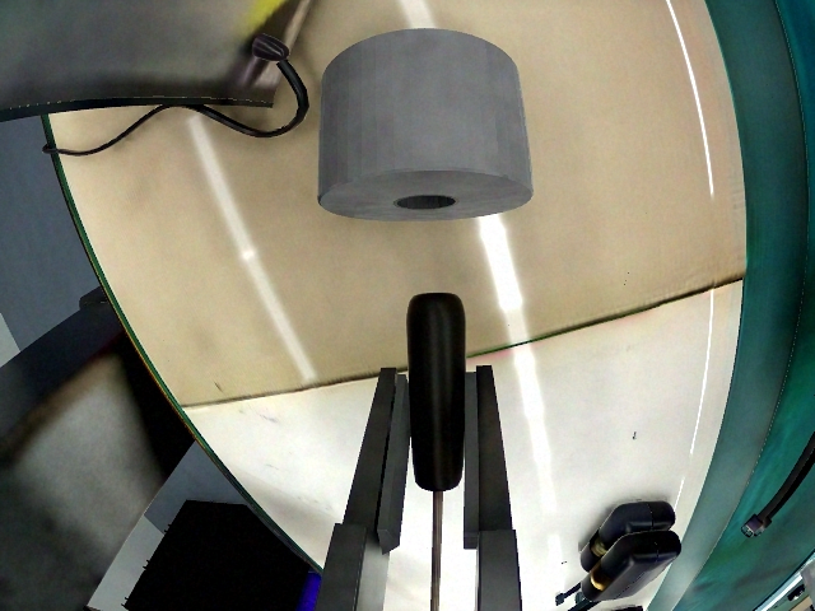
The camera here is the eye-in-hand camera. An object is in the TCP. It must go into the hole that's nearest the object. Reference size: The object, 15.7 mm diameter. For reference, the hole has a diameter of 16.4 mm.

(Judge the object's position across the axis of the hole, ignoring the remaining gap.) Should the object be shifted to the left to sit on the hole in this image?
Yes

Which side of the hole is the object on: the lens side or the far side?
the lens side

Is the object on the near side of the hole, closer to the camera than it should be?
Yes

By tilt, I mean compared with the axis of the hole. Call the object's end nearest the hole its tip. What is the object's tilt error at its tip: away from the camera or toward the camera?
The tip is off by 5° away from the camera.
